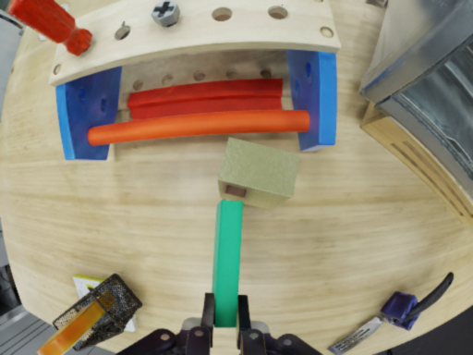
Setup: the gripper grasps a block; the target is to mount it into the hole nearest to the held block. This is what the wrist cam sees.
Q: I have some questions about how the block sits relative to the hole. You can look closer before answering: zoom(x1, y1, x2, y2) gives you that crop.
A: zoom(120, 145, 330, 355)
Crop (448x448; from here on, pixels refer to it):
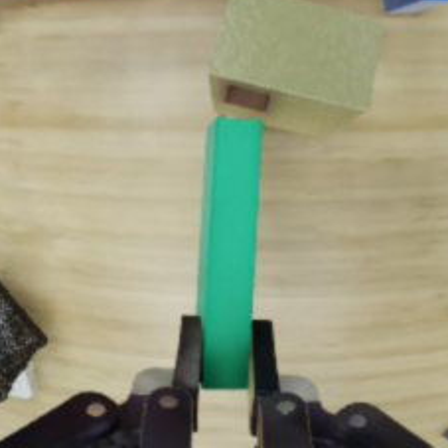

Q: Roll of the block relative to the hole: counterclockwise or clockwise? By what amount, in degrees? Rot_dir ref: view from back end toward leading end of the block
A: 9.1° clockwise

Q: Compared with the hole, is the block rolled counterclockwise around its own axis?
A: no

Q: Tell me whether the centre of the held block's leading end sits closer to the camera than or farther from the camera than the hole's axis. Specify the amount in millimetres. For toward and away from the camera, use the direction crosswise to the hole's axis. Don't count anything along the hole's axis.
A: Unclear from this view: probably between 7.0 mm closer and 7.0 mm farther. A closer look or another angle would help.

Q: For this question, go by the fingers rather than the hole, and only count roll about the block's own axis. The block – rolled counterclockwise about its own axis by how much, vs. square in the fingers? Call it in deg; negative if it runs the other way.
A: -8.0

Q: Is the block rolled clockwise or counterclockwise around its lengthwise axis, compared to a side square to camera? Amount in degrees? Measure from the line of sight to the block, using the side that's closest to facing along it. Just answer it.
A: 9.1° clockwise
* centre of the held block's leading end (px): [232, 124]
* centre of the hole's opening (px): [245, 98]
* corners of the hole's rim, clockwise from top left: [223, 82], [271, 94], [264, 111], [224, 101]
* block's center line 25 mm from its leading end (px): [228, 196]
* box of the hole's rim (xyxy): [223, 82, 271, 111]
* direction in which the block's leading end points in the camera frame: [0.05, -0.96, 0.26]
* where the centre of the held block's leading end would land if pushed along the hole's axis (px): [239, 96]
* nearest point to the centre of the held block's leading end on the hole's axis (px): [239, 126]
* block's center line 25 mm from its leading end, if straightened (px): [214, 194]
